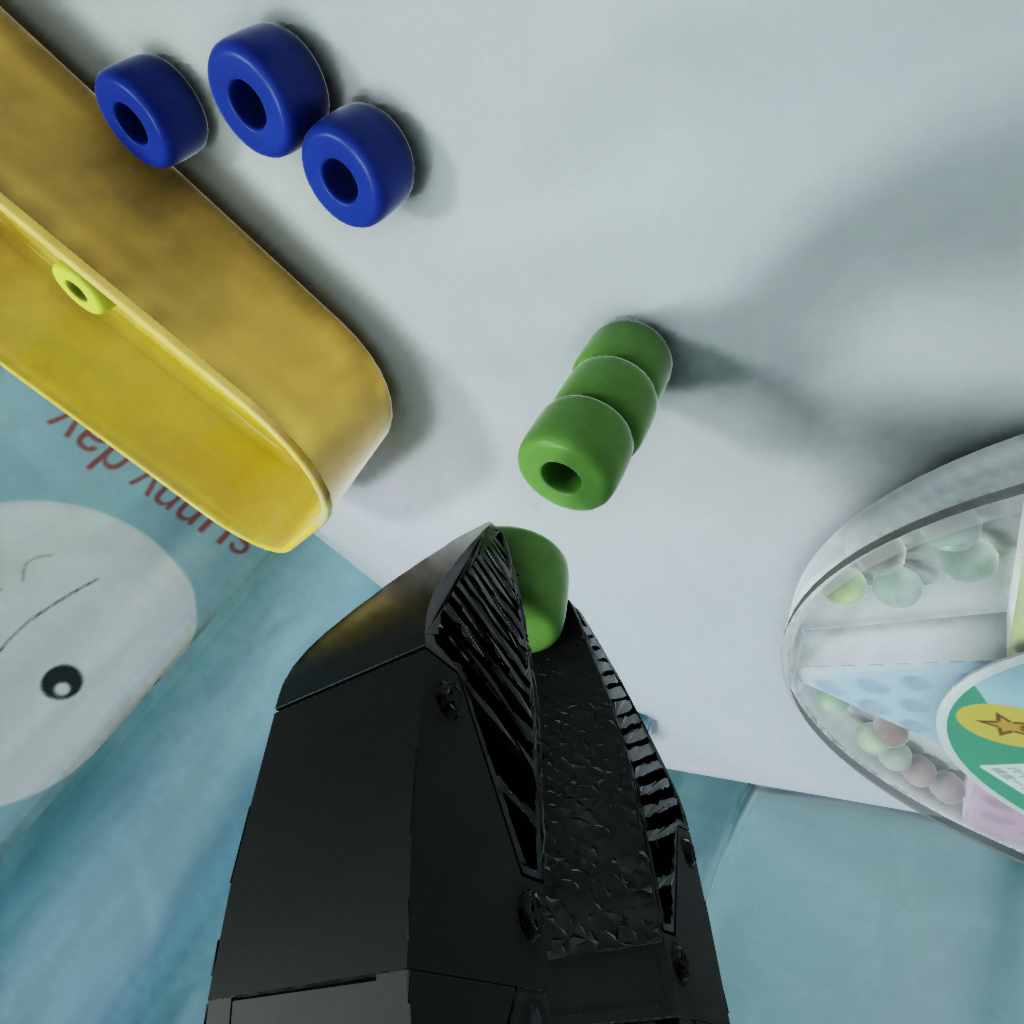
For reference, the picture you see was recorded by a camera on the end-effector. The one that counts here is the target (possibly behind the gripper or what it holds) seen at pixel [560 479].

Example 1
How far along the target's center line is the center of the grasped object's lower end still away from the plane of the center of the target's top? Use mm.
26.5 mm
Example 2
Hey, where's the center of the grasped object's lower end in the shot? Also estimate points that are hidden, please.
[512, 557]
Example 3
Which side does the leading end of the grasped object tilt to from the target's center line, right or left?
Left
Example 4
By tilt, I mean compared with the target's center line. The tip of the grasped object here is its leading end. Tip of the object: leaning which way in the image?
Left
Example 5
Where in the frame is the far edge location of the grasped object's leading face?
[499, 584]
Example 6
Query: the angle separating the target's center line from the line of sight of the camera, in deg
54
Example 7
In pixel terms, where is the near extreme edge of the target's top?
[577, 451]
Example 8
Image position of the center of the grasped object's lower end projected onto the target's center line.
[515, 558]
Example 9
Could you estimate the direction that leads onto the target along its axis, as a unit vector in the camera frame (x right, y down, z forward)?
[0.45, -0.73, 0.51]
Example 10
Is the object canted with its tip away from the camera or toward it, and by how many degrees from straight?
Tip away from the camera, 10°
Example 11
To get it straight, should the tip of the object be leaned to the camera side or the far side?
Lean it 10° to the camera side.
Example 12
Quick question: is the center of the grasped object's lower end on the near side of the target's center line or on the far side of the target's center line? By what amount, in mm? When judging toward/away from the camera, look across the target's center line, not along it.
0.5 mm to the far side
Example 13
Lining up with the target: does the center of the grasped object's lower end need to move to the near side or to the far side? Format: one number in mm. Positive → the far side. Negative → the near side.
-0.5
